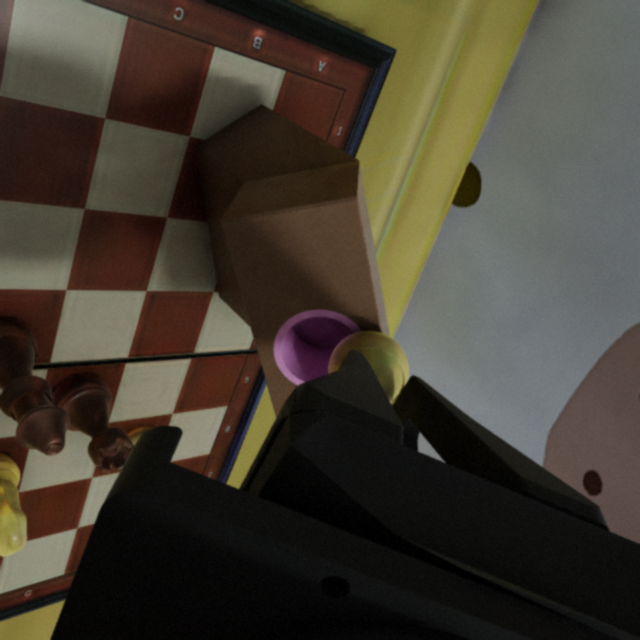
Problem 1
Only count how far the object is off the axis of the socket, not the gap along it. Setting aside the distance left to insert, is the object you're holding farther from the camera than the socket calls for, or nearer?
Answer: Farther

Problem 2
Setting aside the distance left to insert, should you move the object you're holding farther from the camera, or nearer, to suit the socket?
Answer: Nearer

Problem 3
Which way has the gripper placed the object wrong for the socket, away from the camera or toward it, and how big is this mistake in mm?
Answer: Away from the camera, 1 mm.

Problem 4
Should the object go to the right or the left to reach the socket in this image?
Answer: The left
